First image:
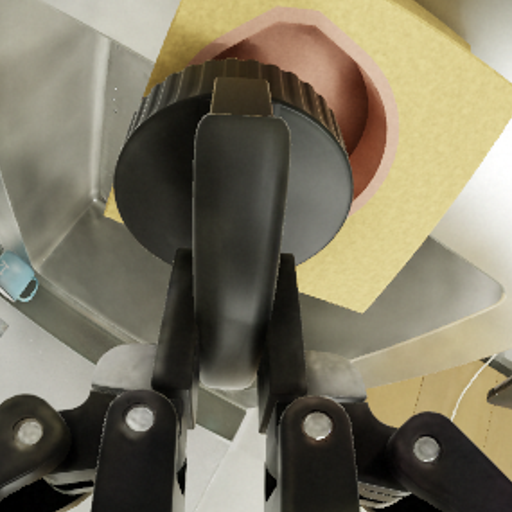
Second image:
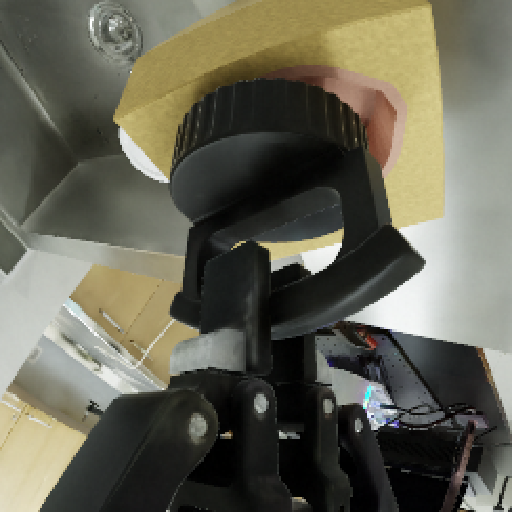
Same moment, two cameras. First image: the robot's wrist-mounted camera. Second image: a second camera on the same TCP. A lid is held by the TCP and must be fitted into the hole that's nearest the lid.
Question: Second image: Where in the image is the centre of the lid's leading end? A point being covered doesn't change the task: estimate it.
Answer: (272, 150)
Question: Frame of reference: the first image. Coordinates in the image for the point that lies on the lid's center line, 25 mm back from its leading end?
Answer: (232, 212)
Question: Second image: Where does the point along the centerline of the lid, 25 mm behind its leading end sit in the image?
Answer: (271, 208)
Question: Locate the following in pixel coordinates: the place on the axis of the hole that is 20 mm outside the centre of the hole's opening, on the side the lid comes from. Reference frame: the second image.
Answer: (313, 190)
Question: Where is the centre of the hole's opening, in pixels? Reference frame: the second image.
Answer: (306, 152)
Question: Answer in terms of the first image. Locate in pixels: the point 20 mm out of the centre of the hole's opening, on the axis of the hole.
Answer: (285, 168)
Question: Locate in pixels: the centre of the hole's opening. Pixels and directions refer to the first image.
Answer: (283, 140)
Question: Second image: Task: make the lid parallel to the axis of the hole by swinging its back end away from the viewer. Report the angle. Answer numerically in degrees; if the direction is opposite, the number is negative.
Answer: -8
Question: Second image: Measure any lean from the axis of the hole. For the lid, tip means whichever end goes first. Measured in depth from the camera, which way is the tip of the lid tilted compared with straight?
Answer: Toward the camera
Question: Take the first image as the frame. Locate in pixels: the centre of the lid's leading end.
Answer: (234, 159)
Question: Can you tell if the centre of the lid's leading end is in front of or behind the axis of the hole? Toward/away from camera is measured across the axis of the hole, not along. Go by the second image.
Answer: In front
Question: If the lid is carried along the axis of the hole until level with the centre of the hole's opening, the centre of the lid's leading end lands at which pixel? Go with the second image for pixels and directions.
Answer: (270, 138)
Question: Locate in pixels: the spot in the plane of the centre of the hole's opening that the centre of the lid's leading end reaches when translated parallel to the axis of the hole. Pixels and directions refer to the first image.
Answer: (235, 150)
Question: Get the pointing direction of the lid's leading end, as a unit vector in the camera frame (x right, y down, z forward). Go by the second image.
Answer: [0.03, -0.94, 0.34]
